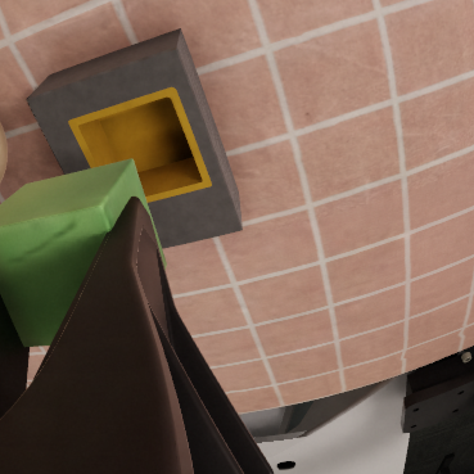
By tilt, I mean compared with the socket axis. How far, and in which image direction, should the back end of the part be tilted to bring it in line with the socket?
4° to the right
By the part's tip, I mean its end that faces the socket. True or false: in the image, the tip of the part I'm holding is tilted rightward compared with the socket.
True
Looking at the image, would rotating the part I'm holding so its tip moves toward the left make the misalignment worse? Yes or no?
No
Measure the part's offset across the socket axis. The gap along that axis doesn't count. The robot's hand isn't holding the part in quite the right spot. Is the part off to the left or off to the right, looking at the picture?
It's off to the left.
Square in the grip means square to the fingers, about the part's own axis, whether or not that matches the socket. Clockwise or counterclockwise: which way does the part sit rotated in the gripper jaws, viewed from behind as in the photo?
Counterclockwise
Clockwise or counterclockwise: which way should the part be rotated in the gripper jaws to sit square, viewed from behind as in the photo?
Clockwise
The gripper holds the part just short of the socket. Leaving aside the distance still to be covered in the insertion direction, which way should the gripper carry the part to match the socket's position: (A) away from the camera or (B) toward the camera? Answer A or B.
B
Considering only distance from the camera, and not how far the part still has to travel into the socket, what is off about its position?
It is too far from the camera
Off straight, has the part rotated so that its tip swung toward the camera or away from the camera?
Away from the camera
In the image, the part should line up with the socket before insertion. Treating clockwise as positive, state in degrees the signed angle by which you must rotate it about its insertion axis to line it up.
-3°
